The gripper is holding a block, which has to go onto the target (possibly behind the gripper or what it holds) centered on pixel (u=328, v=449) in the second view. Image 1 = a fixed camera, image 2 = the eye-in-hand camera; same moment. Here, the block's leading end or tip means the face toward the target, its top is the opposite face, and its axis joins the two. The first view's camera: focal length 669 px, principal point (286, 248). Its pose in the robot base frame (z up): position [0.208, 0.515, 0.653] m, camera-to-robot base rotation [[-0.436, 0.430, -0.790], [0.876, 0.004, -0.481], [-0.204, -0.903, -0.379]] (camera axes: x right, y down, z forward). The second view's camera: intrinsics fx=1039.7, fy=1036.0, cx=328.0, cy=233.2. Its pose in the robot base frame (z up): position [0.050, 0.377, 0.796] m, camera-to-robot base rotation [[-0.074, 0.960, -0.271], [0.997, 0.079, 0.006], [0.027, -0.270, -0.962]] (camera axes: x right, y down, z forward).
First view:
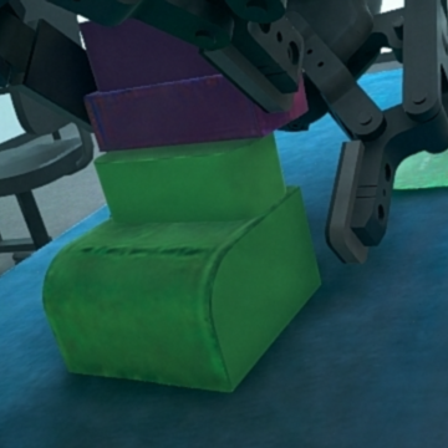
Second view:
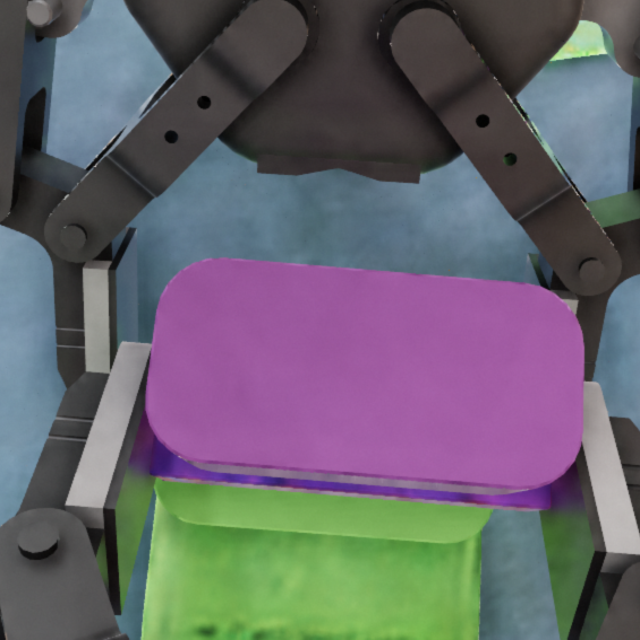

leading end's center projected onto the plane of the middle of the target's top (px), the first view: (203, 135)
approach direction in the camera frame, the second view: [-0.03, 0.27, 0.96]
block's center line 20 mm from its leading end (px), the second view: (357, 390)
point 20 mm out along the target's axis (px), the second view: (331, 440)
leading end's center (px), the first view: (202, 132)

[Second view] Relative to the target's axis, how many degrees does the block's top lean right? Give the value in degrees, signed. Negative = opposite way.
0

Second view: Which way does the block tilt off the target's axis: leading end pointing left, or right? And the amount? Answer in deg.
0 degrees
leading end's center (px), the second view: (352, 404)
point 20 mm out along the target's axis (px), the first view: (164, 82)
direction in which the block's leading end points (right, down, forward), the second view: [-0.02, 0.27, 0.96]
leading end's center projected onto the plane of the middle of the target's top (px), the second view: (351, 405)
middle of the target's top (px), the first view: (181, 144)

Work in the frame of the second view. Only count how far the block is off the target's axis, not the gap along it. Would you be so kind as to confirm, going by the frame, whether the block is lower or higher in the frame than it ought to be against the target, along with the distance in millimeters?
Higher, 7.8 mm

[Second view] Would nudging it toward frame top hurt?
Yes
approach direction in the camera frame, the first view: [0.20, 0.90, 0.38]
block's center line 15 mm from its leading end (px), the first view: (191, 87)
